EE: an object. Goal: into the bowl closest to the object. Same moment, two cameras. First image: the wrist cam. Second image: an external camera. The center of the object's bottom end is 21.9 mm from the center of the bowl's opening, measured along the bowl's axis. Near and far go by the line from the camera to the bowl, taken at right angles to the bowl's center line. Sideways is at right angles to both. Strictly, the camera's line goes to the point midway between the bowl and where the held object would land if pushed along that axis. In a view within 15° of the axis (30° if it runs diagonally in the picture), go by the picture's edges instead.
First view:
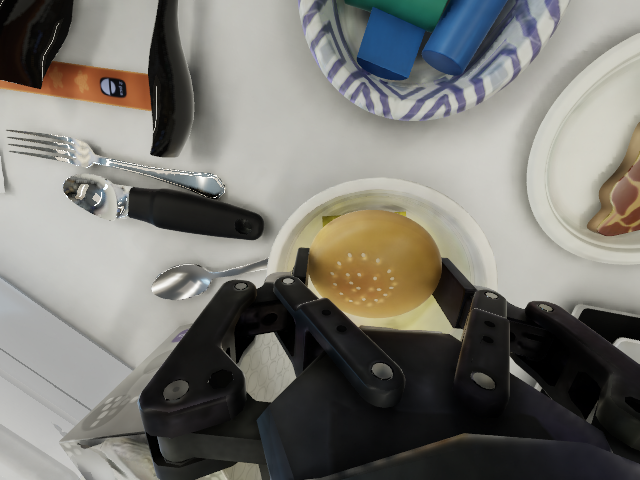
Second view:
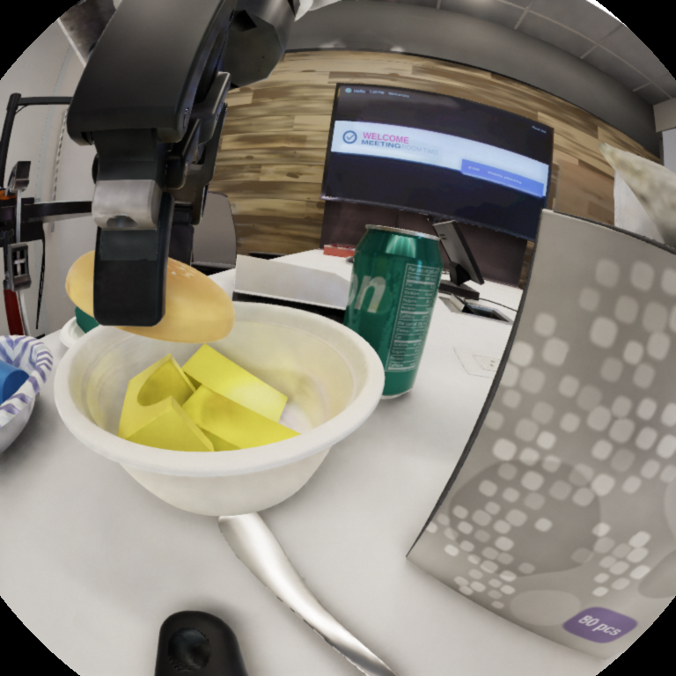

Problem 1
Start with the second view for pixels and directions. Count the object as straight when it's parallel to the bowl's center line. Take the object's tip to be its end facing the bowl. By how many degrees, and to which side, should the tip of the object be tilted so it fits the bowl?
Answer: 20° to the right
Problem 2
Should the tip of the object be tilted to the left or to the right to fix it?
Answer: The tip should be tilted to the right.
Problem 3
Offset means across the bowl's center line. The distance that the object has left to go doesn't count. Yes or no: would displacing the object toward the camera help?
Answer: No
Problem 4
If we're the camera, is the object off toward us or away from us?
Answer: toward us
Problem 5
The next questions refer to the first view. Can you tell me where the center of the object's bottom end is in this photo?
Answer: (371, 264)
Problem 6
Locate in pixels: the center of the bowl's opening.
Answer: (374, 291)
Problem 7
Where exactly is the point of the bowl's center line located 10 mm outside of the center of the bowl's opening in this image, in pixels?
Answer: (375, 299)
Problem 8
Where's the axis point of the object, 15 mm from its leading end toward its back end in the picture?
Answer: (371, 283)
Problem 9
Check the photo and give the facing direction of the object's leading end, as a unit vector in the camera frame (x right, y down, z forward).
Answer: [0.14, -0.61, 0.78]
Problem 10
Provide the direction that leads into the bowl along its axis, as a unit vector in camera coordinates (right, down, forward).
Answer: [0.15, -0.31, 0.94]
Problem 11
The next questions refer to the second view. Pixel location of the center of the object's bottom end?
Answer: (149, 303)
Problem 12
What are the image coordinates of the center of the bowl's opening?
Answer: (216, 344)
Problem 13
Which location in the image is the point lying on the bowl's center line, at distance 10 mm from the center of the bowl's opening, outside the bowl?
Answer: (215, 324)
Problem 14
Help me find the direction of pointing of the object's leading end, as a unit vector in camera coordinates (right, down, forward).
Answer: [-0.42, 0.89, 0.18]
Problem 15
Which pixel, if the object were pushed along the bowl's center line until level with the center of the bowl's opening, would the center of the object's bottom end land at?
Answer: (153, 351)
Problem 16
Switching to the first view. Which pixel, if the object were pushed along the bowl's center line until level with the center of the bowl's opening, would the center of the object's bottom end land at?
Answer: (371, 251)
